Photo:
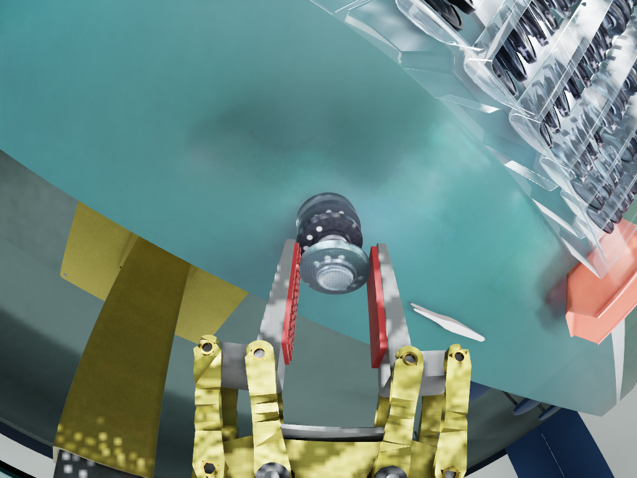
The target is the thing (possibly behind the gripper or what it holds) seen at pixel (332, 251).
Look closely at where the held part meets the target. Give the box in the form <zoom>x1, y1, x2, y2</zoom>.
<zoom>290, 220, 410, 340</zoom>
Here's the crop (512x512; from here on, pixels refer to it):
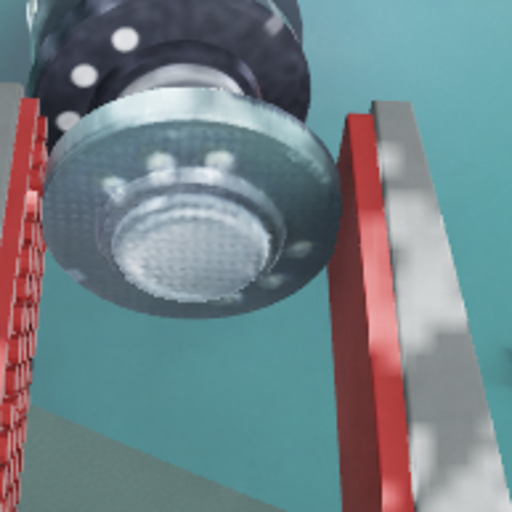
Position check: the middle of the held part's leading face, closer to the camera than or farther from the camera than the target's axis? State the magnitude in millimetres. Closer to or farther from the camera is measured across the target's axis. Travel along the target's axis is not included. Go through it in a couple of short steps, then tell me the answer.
Leading end at [191, 195], target at [180, 134]
Gap along the axis ≈ 7.0 mm
Pushed straight on, it lands at [180, 161]
Its miss has a component of 25.8 px farther from the camera
Scale that way ≈ 6.39 px/mm
Offset = 25.8 / 6.39 = 4.0 mm
So: farther, 4.0 mm
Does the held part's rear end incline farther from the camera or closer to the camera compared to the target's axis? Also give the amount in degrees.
farther, 6°
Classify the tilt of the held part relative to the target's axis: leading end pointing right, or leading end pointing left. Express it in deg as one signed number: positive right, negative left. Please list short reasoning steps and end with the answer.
Leading end at [191, 195]
10 mm back along its center line: [189, 258]
If it were straight, that would be at [208, 248]
The difference has a component of 21.7 px left
At about 8.69 px/mm, that's 21.7 / 8.69 = 2.5 mm
Its rear end leans asin(2.5 / 10) = 14° that way, so its leading end points right
So: 14
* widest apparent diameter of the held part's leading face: 299 px
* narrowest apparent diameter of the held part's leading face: 204 px
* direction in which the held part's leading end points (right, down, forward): [0.06, -0.67, 0.74]
